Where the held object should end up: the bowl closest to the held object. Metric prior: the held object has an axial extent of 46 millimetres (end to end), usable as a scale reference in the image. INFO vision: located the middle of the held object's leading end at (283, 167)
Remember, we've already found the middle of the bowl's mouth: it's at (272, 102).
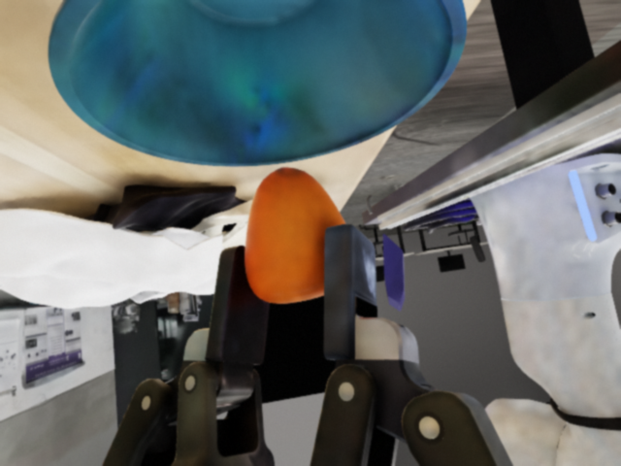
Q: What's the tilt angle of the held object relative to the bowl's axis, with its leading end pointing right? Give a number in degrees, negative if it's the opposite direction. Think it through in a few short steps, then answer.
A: Leading end at (283, 167)
30 mm back along its center line: (298, 252)
If it were straight, that would be at (295, 252)
The difference has a component of 2.2 px right
At about 2.96 px/mm, that's 2.2 / 2.96 = 0.7 mm
Its back end leans asin(0.7 / 30) = 1° that way, so its leading end points left
Answer: -1
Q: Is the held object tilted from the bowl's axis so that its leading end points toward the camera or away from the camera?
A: toward
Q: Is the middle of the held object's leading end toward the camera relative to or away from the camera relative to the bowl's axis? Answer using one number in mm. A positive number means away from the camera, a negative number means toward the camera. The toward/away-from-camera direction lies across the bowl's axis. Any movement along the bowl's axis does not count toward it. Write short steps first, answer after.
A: Leading end at (283, 167), bowl at (272, 102)
Gap along the axis ≈ 19.7 mm
Pushed straight in, it lands at (275, 114)
Its miss has a component of 11.8 px away from the camera
Scale that way ≈ 1.44 px/mm
Offset = 11.8 / 1.44 = 8.2 mm
Answer: 8.2
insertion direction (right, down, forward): [-0.15, -0.98, 0.14]
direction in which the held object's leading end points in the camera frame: [-0.17, -0.98, 0.07]
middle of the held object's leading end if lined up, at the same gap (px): (280, 159)
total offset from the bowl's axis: 8.2 mm
